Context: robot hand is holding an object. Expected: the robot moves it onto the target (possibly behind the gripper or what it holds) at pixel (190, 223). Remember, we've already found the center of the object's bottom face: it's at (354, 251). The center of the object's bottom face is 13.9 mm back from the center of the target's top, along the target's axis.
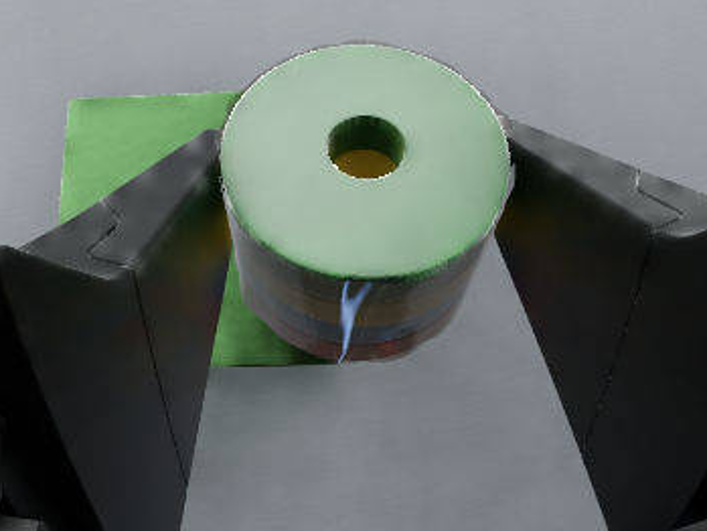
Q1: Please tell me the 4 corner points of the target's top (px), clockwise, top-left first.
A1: (63, 99), (327, 83), (347, 359), (51, 362)
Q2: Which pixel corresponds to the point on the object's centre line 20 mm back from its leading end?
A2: (360, 193)
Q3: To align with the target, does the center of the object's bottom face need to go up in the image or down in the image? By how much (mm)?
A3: 8.3 mm up
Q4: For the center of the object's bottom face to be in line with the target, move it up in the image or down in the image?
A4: Up
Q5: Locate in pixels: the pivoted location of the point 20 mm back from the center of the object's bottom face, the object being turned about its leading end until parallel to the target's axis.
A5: (359, 231)
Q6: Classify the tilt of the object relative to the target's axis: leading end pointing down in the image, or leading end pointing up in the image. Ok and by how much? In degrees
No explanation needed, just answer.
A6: 19° down
